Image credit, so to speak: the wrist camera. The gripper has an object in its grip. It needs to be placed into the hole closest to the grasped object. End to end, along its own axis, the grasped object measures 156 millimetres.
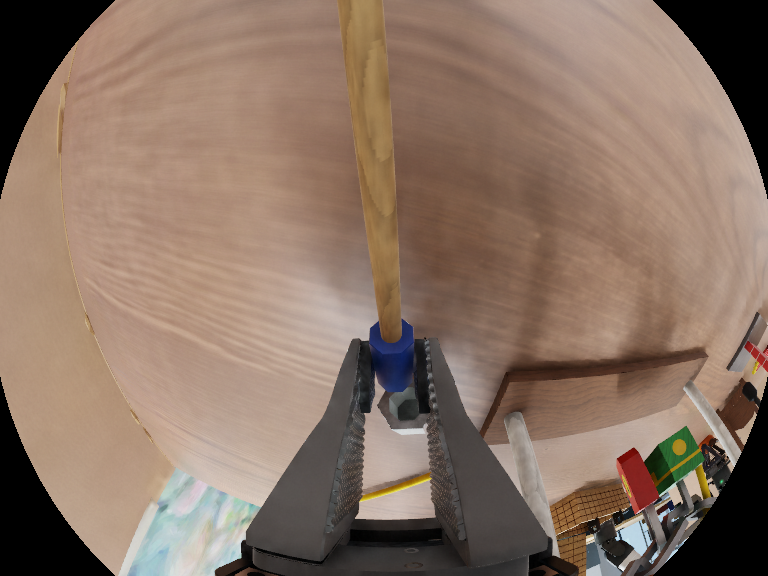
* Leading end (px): [395, 377]
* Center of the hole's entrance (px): [406, 403]
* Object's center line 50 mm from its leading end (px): [389, 308]
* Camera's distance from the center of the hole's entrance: 13.3 cm
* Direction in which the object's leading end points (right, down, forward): [0.07, 0.67, 0.74]
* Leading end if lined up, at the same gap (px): [403, 398]
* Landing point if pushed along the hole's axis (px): [398, 384]
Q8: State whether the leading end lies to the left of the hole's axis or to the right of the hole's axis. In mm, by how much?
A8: Left, 3.5 mm
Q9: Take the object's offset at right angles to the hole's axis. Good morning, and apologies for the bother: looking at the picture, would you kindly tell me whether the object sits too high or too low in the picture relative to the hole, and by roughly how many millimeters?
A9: Too high, by 10.2 mm
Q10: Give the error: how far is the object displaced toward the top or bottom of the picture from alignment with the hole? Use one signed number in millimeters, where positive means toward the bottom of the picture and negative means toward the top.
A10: -10.2 mm
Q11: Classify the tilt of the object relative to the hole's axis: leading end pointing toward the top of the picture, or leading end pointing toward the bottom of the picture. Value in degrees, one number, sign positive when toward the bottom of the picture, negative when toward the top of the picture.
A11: 8
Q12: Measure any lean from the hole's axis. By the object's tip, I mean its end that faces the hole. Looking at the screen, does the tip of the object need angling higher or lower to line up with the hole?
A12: Higher
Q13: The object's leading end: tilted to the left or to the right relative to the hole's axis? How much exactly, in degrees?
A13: Left, 6°
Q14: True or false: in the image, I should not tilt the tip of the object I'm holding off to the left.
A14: True
